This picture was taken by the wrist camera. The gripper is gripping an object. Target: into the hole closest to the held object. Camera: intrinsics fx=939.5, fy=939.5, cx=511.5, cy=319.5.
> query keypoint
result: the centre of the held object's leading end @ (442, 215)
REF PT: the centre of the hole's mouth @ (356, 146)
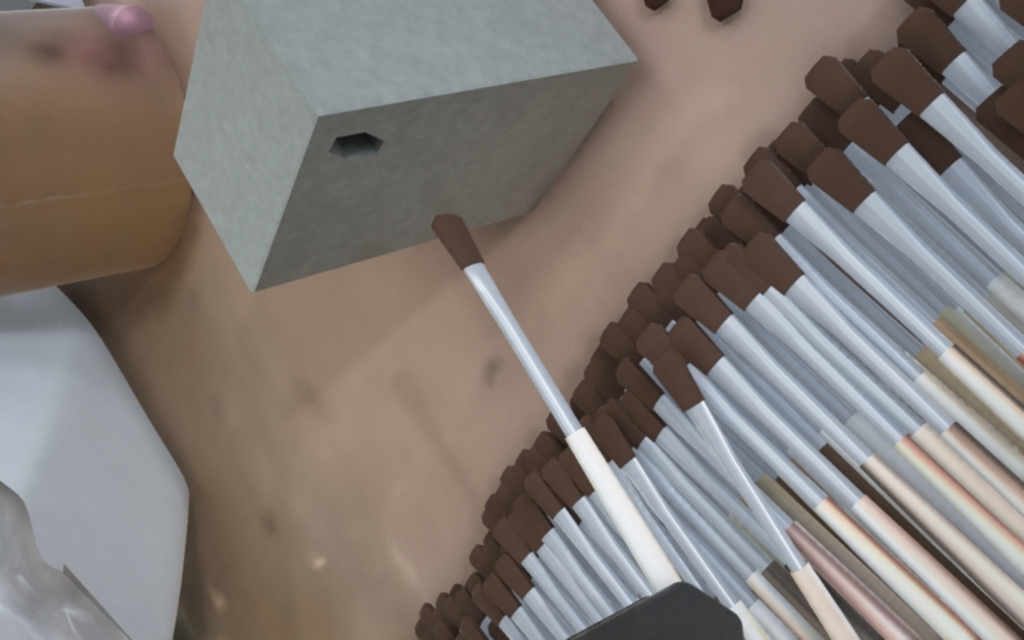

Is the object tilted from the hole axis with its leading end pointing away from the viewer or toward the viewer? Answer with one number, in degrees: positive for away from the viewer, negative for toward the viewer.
-5
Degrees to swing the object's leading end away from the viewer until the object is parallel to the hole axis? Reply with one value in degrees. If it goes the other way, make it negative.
5
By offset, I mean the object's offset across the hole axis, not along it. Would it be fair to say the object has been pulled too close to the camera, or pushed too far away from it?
pushed
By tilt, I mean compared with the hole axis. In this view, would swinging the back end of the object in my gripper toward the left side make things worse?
Yes
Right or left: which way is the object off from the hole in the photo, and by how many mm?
Right, 5 mm
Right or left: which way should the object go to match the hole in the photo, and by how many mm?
Left, 5 mm
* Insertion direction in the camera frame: [-0.53, -0.80, 0.28]
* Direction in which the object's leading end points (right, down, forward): [-0.51, -0.84, 0.20]
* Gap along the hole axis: 15 mm
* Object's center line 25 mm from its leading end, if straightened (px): (524, 340)
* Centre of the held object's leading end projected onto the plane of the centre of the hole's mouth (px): (396, 145)
